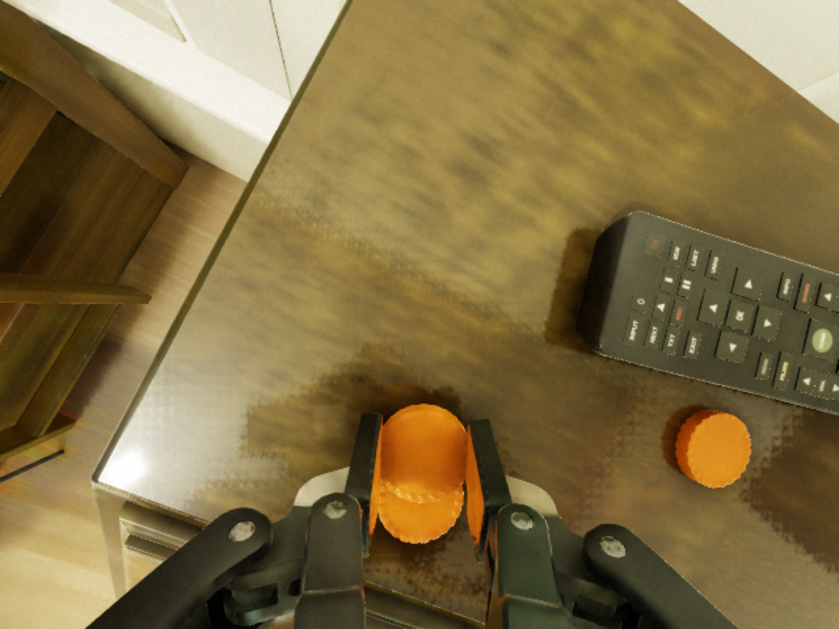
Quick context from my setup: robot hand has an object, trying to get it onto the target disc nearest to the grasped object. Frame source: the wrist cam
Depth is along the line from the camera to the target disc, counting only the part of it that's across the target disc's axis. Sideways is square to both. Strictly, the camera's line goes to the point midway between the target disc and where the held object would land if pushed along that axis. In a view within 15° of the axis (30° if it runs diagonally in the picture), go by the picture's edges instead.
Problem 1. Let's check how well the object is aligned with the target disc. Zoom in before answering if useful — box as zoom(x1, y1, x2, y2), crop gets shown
zoom(190, 309, 510, 629)
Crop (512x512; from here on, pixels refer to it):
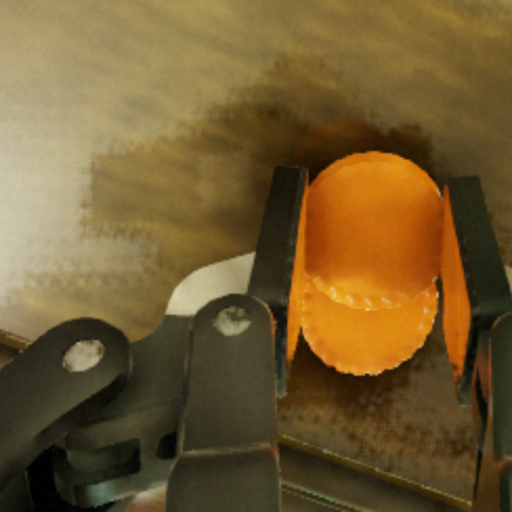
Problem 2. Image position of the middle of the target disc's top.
(370, 306)
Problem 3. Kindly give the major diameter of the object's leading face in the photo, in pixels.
148
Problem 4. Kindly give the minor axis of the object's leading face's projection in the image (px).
141
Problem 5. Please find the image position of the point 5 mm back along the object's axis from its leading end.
(373, 233)
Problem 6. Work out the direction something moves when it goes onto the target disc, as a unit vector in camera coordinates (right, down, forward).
[-0.19, -0.03, 0.98]
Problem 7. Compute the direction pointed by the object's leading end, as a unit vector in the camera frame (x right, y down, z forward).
[0.00, -0.09, 1.00]
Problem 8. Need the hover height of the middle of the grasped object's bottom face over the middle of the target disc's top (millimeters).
6.3
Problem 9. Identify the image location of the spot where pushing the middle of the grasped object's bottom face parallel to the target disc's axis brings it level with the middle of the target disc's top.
(367, 213)
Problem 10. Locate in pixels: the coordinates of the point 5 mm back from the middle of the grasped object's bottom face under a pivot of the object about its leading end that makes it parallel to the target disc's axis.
(377, 231)
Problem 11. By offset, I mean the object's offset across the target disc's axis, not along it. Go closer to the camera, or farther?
Farther.
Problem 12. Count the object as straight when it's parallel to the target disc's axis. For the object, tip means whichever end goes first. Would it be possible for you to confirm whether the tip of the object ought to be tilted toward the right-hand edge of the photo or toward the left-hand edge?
It ought to be tilted toward the left-hand edge.
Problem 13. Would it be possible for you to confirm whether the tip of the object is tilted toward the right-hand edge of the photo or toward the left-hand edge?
It is tilted toward the right-hand edge.
